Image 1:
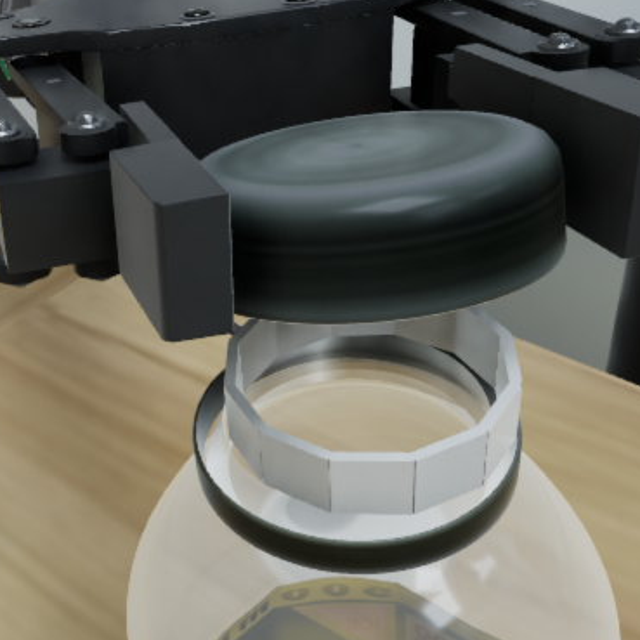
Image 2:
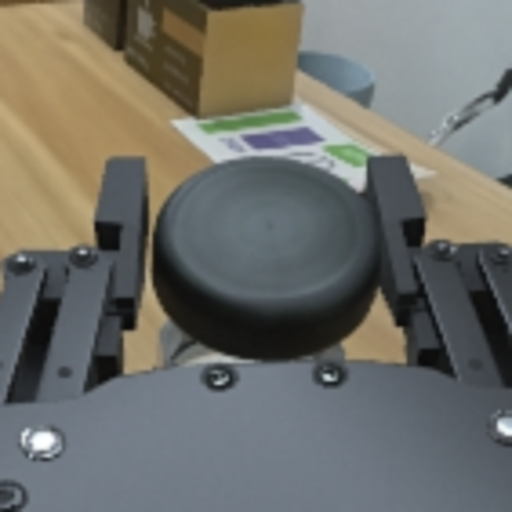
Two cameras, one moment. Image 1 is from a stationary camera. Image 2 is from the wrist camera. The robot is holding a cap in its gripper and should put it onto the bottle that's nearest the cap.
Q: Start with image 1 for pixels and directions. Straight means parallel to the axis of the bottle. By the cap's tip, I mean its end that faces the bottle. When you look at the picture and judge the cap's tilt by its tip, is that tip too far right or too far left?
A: The tip is too far right.

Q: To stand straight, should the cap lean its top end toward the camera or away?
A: toward

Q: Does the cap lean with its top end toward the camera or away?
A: away

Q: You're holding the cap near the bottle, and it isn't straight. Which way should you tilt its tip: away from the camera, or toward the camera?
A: away
